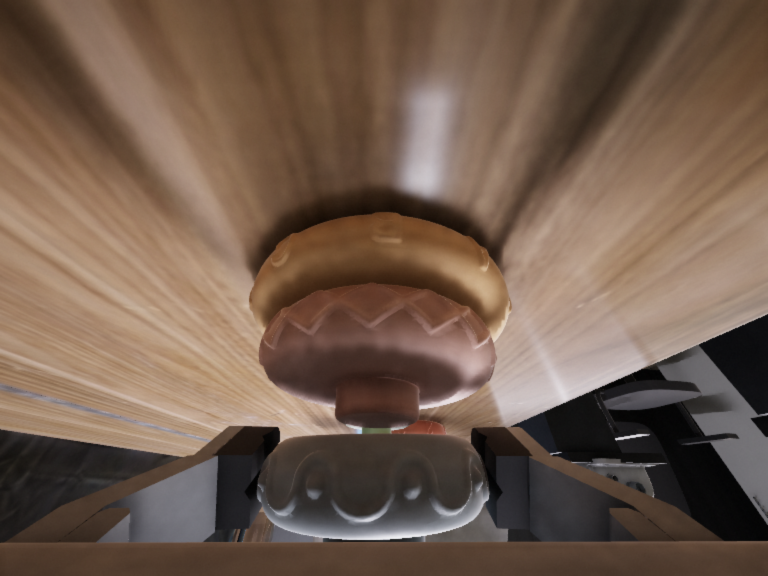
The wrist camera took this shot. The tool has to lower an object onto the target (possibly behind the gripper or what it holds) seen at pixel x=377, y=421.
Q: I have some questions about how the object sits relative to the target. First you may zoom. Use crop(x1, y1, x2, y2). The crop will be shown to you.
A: crop(230, 286, 520, 576)
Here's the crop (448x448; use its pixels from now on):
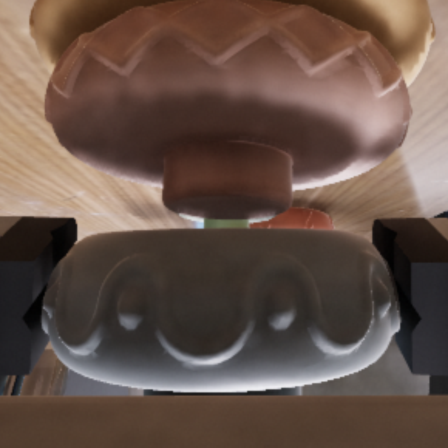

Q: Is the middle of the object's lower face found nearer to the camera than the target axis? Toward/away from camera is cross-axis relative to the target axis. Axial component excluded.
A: No

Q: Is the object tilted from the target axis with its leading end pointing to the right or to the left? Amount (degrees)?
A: 1.3 degrees left

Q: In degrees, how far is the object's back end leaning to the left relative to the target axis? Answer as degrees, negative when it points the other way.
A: -1.3

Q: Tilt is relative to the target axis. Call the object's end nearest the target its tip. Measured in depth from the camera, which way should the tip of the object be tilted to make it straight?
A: Away from the camera

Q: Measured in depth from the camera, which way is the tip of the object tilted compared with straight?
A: Toward the camera

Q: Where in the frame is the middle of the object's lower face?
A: [224, 234]

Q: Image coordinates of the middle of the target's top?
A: [227, 209]

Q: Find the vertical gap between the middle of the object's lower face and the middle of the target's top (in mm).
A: 3.7

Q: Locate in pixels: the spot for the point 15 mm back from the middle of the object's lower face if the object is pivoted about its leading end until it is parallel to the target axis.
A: [221, 334]

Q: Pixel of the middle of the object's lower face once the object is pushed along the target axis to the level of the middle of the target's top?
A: [225, 213]

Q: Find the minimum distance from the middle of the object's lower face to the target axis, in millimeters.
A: 4.7
